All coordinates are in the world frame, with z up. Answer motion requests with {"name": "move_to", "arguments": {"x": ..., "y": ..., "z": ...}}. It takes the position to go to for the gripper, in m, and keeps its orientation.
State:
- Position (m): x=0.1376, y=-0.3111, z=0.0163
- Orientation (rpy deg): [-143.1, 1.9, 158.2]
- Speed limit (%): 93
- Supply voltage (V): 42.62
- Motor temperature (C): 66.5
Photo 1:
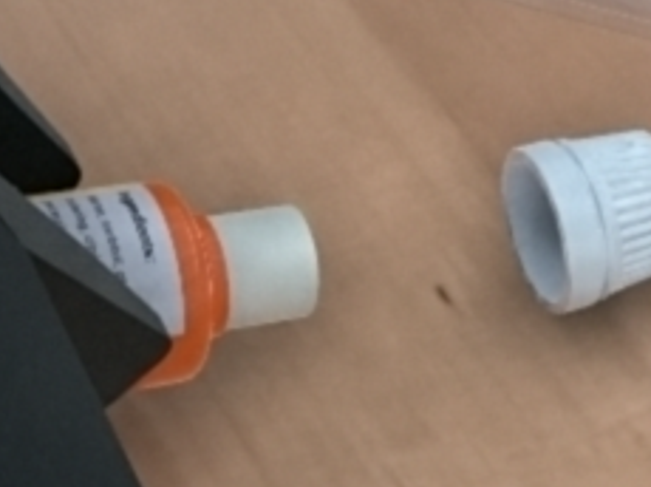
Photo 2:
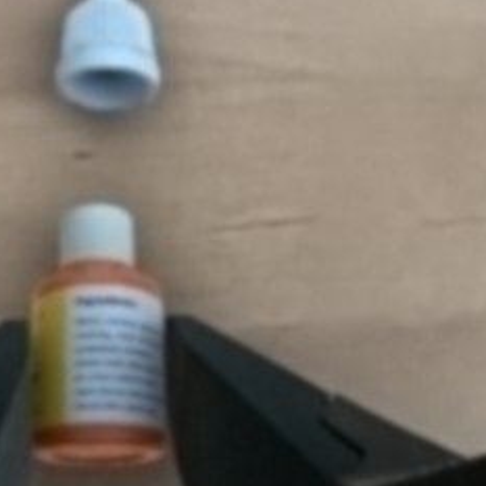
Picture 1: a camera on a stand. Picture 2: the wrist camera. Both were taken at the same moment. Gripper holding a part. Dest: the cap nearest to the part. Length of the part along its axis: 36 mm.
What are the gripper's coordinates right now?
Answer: x=0.1376, y=-0.3111, z=0.0163
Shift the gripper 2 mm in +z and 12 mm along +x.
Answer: {"name": "move_to", "arguments": {"x": 0.1496, "y": -0.3111, "z": 0.0183}}
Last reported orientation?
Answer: [-143.1, 1.9, 158.2]
